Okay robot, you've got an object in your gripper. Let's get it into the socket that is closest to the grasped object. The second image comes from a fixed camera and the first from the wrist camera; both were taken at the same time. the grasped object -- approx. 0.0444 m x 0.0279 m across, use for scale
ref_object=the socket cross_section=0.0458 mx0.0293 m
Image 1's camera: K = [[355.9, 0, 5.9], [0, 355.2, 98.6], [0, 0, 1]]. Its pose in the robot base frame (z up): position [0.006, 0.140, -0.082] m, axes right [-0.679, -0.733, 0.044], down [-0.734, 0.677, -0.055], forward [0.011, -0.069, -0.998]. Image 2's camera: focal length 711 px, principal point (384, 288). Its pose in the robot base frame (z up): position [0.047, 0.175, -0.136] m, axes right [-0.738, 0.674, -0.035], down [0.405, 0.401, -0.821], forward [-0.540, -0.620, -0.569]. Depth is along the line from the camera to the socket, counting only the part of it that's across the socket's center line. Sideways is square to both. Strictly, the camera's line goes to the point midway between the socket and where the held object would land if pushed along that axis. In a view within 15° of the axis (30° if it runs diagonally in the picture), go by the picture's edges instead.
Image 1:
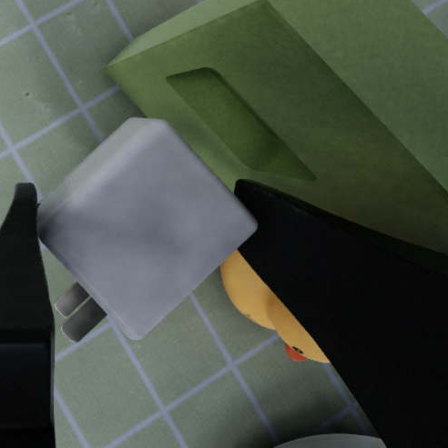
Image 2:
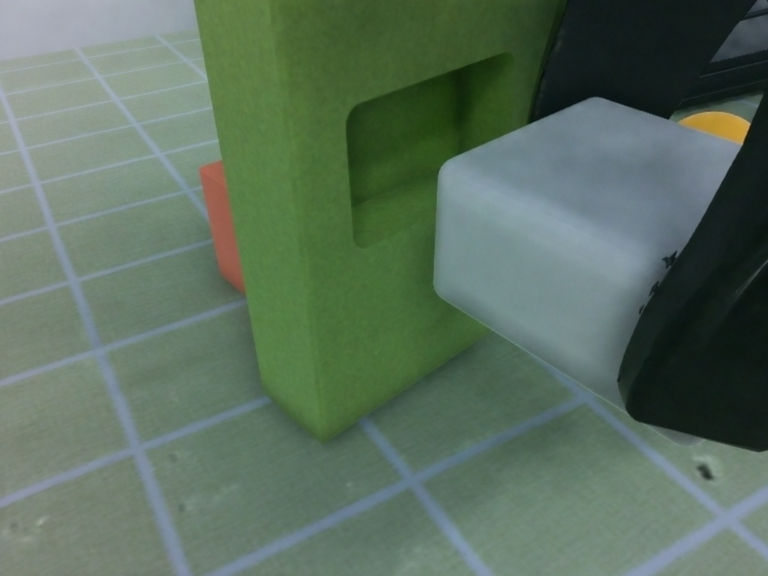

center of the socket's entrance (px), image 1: (232, 123)
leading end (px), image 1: (192, 162)
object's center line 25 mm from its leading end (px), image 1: (137, 214)
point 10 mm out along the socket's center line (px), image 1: (211, 144)
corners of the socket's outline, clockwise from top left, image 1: (162, 77), (211, 65), (322, 183), (248, 169)
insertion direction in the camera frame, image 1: [0.73, -0.68, 0.07]
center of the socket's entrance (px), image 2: (437, 148)
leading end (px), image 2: (510, 189)
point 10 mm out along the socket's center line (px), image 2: (475, 163)
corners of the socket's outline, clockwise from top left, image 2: (344, 108), (515, 48), (506, 178), (354, 254)
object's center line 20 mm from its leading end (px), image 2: (600, 231)
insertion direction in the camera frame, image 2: [-0.67, -0.40, 0.62]
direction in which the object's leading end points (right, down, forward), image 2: [-0.67, -0.44, 0.60]
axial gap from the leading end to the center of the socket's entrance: 17 mm
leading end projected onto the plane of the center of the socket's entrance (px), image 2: (443, 162)
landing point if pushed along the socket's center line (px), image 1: (228, 127)
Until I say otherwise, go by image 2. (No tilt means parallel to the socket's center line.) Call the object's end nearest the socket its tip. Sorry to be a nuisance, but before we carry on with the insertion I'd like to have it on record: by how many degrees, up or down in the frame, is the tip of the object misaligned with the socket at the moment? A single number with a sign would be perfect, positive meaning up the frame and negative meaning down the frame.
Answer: +2°
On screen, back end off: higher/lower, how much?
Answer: Lower, 2°
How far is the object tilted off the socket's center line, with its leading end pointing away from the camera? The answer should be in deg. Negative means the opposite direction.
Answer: -1
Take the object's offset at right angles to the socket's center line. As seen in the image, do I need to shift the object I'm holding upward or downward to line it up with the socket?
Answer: upward
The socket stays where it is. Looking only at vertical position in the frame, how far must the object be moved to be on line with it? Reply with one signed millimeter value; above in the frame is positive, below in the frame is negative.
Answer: +2 mm
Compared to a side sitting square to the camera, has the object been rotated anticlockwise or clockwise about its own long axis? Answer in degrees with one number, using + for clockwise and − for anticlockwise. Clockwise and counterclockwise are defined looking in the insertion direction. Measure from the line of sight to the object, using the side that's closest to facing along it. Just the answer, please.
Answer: -34
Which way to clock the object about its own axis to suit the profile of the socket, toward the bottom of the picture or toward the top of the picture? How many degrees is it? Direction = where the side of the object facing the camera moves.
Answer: 0°
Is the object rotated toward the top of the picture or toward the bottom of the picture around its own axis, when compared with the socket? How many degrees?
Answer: 0°
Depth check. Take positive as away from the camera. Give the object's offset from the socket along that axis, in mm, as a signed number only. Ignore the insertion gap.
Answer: +3
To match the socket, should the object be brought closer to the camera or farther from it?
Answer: Closer
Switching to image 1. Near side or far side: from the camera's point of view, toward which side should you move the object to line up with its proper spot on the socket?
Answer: Near side
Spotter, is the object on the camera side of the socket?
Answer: No
